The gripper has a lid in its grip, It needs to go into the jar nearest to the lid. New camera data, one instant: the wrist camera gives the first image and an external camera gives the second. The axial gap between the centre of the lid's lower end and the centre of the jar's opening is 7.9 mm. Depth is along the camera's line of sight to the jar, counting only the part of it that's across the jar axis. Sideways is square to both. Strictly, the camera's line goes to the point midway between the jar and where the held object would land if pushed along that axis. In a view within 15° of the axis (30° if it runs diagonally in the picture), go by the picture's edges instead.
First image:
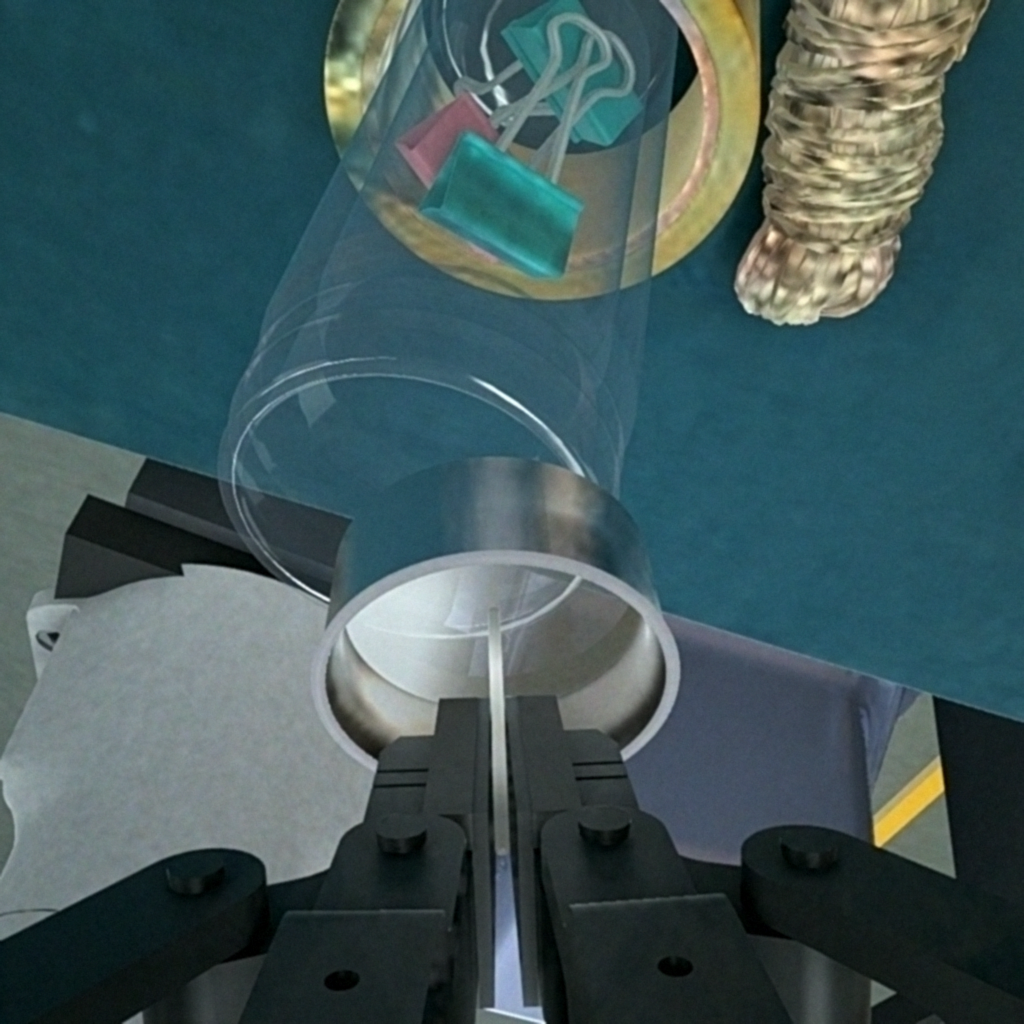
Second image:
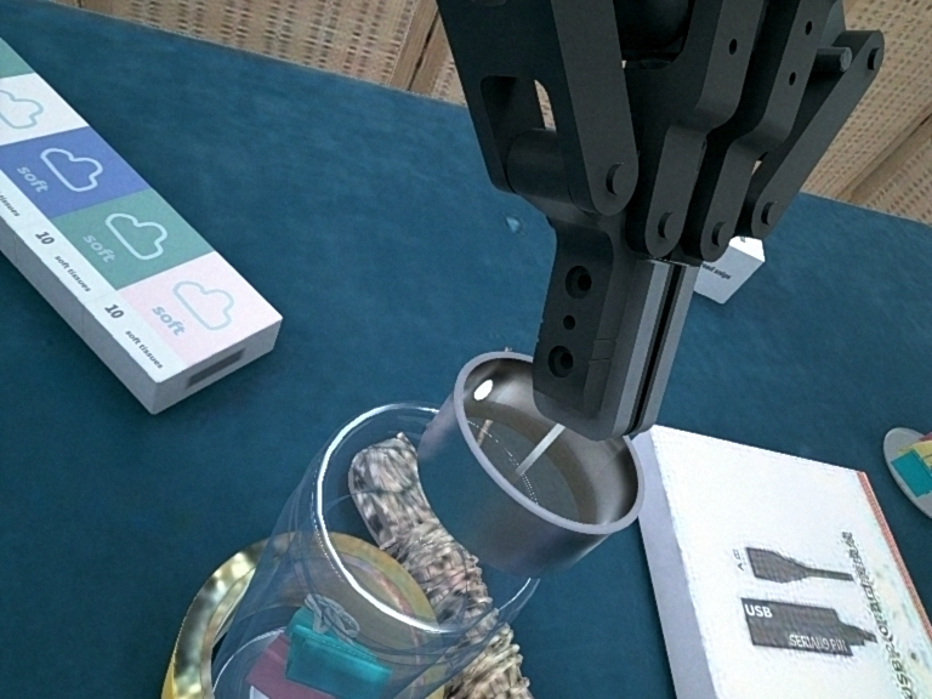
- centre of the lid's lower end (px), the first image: [492, 579]
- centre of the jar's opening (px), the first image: [409, 516]
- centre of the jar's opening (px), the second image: [436, 505]
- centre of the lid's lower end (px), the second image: [504, 488]
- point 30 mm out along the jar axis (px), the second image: [486, 441]
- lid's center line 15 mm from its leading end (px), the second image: [537, 451]
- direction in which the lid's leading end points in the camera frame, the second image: [-0.49, 0.68, 0.55]
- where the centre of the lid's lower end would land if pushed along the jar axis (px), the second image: [490, 503]
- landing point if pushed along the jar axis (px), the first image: [500, 542]

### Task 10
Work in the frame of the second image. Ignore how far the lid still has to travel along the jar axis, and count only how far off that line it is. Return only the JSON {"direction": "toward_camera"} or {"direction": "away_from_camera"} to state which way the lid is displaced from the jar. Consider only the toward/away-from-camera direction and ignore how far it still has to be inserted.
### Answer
{"direction": "away_from_camera"}

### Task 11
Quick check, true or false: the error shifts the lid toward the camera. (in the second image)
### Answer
False

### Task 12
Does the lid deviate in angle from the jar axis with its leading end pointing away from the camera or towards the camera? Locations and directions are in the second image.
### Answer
towards

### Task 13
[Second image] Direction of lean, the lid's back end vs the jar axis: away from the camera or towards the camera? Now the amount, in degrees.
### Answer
11° away

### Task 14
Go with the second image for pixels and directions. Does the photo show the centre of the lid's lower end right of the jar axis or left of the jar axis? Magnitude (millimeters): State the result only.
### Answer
9.8 mm right

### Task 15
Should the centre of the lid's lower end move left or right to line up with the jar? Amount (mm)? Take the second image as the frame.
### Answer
9.8 mm left

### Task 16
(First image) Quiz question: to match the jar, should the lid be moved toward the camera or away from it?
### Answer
Toward it

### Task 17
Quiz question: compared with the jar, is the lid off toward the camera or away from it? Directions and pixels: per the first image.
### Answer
Away from it
